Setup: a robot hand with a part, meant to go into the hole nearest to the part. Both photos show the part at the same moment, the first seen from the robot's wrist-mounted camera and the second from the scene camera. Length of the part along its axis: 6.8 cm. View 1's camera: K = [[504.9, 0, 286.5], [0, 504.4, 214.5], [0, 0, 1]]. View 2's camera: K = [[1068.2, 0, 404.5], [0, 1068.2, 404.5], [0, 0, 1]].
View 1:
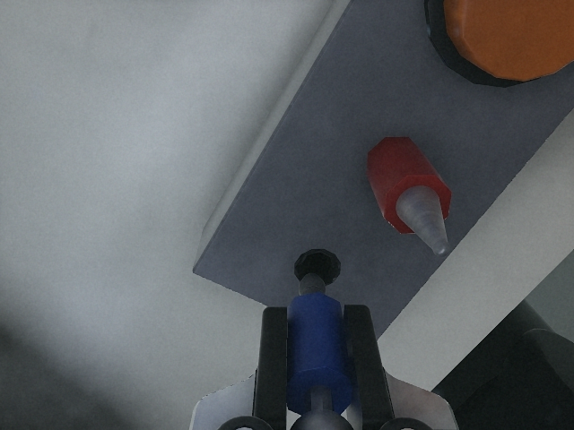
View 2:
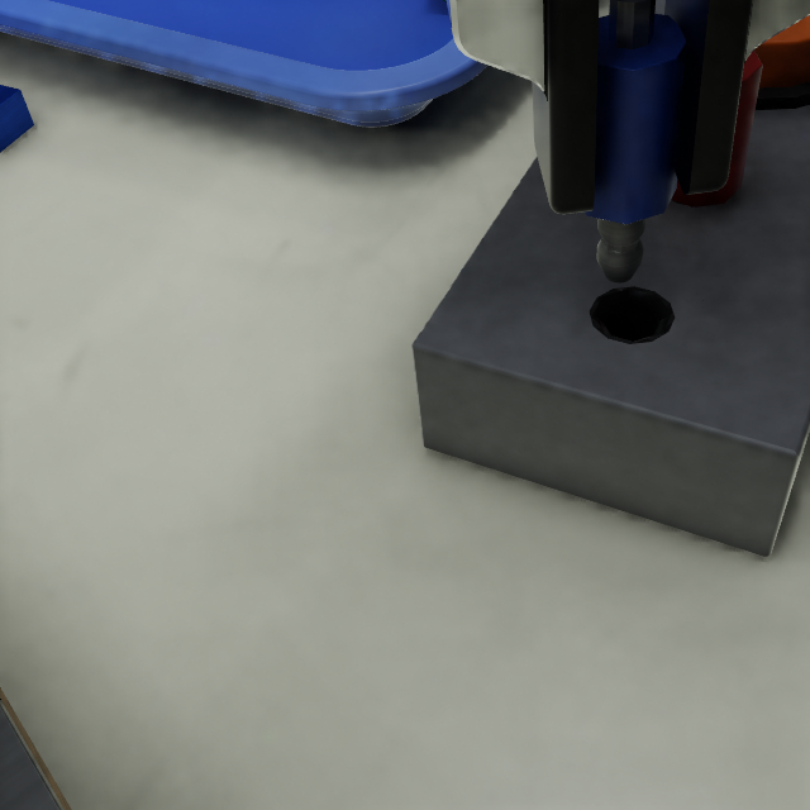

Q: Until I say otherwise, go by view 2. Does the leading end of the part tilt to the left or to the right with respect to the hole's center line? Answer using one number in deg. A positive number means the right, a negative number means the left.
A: +1
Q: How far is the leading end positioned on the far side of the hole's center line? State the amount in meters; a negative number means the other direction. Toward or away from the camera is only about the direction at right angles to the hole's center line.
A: +0.0010
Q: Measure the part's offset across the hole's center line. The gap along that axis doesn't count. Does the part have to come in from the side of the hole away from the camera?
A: Yes
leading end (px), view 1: (311, 279)
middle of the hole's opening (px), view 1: (317, 268)
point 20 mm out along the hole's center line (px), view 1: (322, 306)
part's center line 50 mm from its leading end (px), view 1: (319, 409)
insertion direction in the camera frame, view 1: [-0.02, -0.46, 0.89]
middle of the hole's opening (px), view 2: (631, 314)
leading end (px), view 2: (618, 274)
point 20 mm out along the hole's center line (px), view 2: (640, 228)
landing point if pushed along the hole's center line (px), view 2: (616, 309)
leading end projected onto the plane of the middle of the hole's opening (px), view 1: (309, 264)
